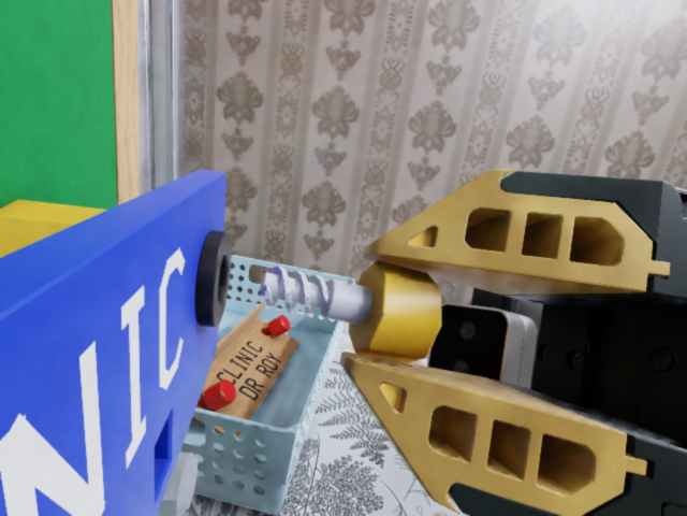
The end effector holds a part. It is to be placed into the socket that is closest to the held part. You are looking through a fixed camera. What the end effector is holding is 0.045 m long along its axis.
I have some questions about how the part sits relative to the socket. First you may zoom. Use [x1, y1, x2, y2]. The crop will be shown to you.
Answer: [190, 150, 470, 430]
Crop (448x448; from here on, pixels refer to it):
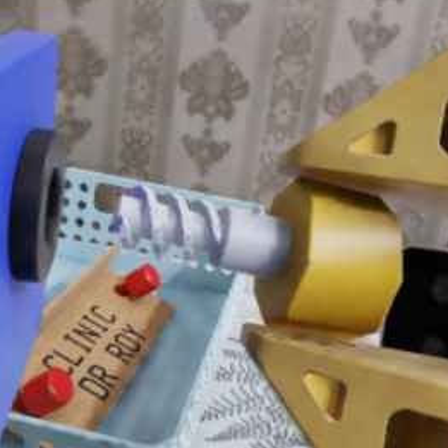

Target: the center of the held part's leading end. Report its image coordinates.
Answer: (115, 213)

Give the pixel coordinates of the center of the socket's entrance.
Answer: (53, 205)

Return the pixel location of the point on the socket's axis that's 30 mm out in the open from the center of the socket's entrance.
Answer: (241, 223)

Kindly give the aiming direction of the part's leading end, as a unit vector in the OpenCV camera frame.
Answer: [-0.94, -0.24, -0.26]

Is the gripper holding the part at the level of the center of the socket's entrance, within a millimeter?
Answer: No

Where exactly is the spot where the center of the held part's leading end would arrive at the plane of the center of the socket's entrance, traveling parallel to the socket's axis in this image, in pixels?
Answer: (52, 207)

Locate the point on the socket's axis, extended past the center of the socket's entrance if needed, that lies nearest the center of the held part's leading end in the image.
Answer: (115, 211)

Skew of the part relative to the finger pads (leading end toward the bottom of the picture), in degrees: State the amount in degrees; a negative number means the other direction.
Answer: 0

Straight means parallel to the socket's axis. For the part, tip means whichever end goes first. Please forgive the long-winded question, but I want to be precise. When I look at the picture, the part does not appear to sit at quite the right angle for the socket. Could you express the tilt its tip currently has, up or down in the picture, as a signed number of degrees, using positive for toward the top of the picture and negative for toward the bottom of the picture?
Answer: +7°

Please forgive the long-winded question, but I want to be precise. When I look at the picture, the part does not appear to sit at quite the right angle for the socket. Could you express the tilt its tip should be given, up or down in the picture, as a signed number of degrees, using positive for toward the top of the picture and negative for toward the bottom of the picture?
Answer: -7°

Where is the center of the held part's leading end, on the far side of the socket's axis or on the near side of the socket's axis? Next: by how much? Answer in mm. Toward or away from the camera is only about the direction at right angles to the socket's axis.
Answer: Near side, 1 mm

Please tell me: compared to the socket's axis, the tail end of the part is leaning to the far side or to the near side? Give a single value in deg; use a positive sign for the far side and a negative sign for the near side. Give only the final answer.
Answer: 8

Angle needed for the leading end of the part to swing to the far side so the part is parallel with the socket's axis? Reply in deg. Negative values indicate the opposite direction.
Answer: 8
